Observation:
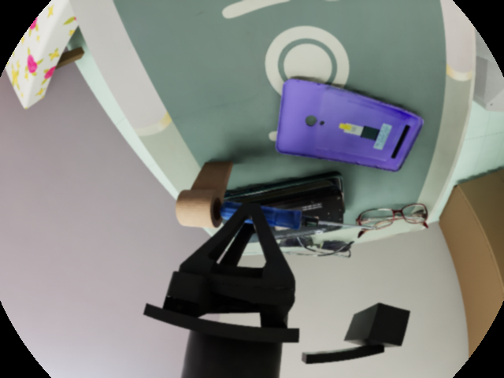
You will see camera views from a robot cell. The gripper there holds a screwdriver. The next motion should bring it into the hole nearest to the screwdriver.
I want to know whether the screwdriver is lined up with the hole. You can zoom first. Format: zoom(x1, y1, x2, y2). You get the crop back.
zoom(200, 160, 300, 260)
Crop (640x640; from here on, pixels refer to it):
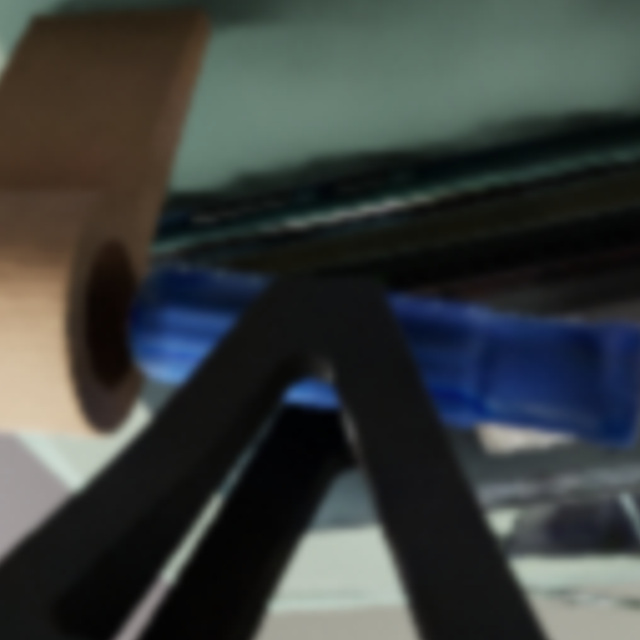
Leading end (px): [142, 317]
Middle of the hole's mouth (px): [113, 314]
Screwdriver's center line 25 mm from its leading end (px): [312, 342]
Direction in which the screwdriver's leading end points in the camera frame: [-0.95, -0.10, 0.28]
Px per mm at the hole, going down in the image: 7.3
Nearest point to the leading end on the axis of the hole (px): [131, 315]
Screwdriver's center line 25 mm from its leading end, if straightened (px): [318, 321]
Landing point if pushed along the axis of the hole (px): [124, 316]
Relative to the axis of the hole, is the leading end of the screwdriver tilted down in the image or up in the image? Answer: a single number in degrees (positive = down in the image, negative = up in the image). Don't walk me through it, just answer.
-6
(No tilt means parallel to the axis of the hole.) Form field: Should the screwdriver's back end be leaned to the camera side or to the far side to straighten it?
The back end should be leaned 5° to the far side.
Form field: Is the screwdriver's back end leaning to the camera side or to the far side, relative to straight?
The back end leans 5° to the camera side.
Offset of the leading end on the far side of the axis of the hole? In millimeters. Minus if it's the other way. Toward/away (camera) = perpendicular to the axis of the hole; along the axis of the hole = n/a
+4.7
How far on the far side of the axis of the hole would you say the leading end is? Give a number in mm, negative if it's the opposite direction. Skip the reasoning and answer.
+4.7
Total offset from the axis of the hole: 4.7 mm
